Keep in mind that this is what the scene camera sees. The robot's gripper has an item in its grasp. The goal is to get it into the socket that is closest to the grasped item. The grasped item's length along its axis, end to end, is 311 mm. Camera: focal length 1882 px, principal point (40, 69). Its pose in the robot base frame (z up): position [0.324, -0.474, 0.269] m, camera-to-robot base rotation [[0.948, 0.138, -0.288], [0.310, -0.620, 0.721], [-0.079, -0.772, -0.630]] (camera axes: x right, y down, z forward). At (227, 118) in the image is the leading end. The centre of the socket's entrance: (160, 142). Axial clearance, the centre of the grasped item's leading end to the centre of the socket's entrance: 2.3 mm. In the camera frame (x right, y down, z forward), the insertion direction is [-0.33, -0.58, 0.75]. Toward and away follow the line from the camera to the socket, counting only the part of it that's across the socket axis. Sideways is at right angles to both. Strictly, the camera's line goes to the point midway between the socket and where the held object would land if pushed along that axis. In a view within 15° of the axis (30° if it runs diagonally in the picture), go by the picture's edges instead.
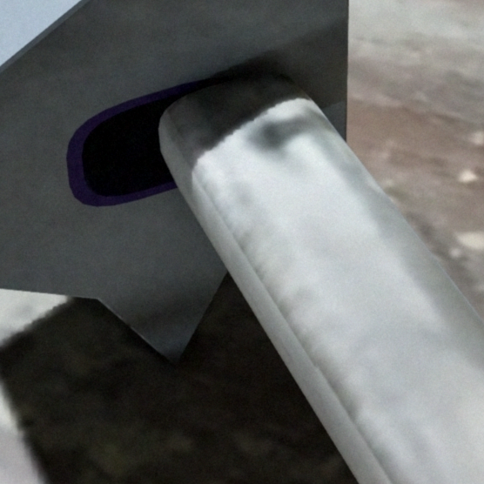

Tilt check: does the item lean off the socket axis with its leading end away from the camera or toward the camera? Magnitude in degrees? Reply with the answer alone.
Away, 4 deg
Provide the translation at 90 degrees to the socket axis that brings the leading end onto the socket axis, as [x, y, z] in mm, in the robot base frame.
[-9.0, -6.9, -3.3]
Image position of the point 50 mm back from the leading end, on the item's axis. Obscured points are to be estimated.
(357, 302)
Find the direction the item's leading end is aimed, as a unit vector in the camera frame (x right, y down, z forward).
[-0.31, -0.53, 0.79]
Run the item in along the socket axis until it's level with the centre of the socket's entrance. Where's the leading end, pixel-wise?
(221, 109)
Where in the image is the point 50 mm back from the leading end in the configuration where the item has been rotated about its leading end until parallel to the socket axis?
(363, 317)
